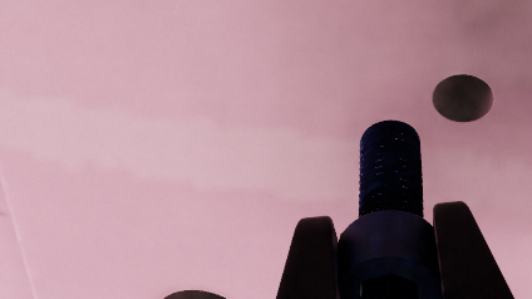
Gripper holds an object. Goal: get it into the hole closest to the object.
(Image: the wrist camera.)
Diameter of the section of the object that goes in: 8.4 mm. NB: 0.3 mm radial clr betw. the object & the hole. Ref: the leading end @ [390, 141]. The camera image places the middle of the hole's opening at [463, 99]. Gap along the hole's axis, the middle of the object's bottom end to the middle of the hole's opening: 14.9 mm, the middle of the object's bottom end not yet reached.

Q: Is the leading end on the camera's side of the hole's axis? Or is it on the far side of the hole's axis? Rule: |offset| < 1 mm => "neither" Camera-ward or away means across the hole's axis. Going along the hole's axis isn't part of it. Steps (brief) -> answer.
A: Leading end at [390, 141], hole at [463, 99]
Gap along the axis ≈ 14.9 mm
Pushed straight in, it lands at [397, 73]
Its miss has a component of 20.3 px towards the camera
Scale that way ≈ 5.26 px/mm
Offset = 20.3 / 5.26 = 3.9 mm
Answer: camera's side

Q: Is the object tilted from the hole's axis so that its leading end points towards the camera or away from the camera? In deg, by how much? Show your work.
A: If it were straight, the object would be seen about 42° from end-on
It's seen about 39° from end-on
Its rear end leans 42 - 39 = 3° towards the camera, so its leading end points away from the camera
Answer: away, 3°

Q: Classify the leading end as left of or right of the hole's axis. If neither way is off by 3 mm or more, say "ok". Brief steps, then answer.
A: Leading end at [390, 141], hole at [463, 99]
Gap along the axis ≈ 14.9 mm
Pushed straight in, it lands at [397, 73]
Its miss has a component of 67.0 px left
Scale that way ≈ 6.71 px/mm
Offset = 67.0 / 6.71 = 10.0 mm
Answer: left

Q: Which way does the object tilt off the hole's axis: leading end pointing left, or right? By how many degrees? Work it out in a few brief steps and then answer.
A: Leading end at [390, 141]
20 mm back along its center line: [390, 243]
If it were straight, that would be at [377, 248]
The difference has a component of 12.5 px right
At about 8.14 px/mm, that's 12.5 / 8.14 = 1.5 mm
Its rear end leans asin(1.5 / 20) = 4° that way, so its leading end points left
Answer: left, 4°

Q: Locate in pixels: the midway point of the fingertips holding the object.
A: [374, 221]

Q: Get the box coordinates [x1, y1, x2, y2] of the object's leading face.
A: [359, 116, 420, 164]

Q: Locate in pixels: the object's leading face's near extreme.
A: [391, 116]

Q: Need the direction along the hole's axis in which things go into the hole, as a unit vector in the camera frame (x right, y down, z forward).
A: [0.04, -0.68, 0.73]

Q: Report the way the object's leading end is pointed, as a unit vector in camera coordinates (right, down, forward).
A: [-0.04, -0.65, 0.76]
